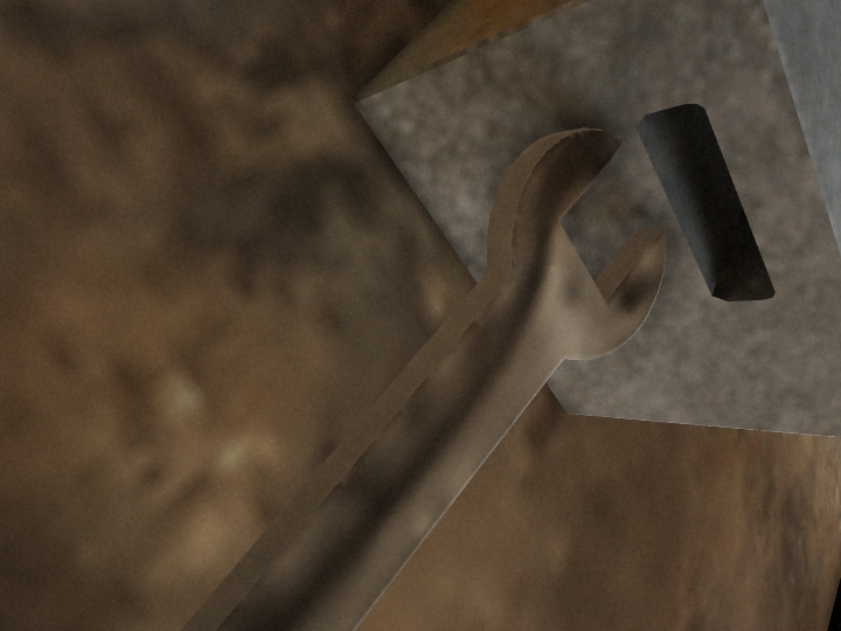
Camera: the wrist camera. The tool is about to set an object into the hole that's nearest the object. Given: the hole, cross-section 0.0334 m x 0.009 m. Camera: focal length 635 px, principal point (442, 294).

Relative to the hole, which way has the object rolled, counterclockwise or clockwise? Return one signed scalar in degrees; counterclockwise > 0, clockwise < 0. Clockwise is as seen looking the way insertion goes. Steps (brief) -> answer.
Across its leading end, its midline runs from (602, 128) to (657, 240)
Matched to the hole, that would run from (603, 127) to (656, 240)
So it's rolled about 1° counterclockwise
=> 1
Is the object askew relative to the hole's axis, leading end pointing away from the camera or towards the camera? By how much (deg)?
towards, 7°
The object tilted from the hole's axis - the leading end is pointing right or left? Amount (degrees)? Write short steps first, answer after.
Leading end at (631, 186)
50 mm back along its center line: (402, 477)
If it were straight, that would be at (469, 504)
The difference has a component of 80.7 px left
At about 9.78 px/mm, that's 80.7 / 9.78 = 8.3 mm
Its tail end leans asin(8.3 / 50) = 10° that way, so its leading end points right
=> right, 10°
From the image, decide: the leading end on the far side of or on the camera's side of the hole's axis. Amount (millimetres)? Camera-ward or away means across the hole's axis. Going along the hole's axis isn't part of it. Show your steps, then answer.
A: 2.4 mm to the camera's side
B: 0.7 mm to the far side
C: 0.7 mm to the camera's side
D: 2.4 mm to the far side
Leading end at (631, 186), hole at (708, 213)
Gap along the axis ≈ 1.1 mm
Pushed straight in, it lands at (633, 182)
Its miss has a component of 4.0 px towards the camera
Scale that way ≈ 5.71 px/mm
Offset = 4.0 / 5.71 = 0.7 mm
=> C
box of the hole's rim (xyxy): [638, 103, 773, 301]
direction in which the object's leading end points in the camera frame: [0.61, -0.69, 0.38]
